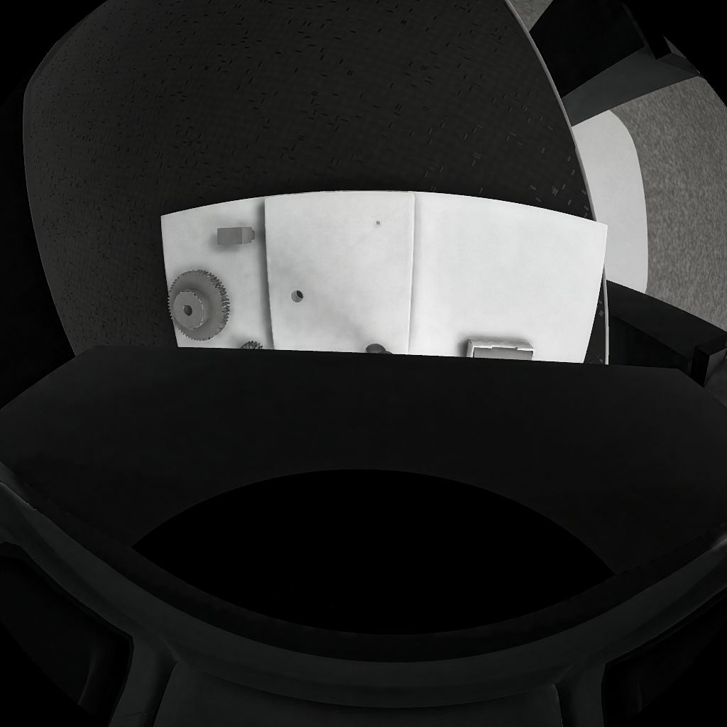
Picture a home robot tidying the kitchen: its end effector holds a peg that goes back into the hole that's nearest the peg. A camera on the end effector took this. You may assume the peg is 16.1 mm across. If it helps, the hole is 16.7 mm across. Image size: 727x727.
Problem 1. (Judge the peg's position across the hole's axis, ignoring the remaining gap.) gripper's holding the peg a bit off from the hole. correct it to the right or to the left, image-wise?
to the left
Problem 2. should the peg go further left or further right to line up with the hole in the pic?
further left
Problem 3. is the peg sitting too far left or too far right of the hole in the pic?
too far right
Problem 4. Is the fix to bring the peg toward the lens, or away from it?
Toward the lens, 2.3 mm.
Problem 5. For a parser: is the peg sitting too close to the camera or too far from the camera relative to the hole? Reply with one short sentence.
It is too far from the camera.
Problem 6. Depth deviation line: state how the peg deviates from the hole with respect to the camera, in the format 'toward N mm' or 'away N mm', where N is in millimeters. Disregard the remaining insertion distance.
away 2.3 mm
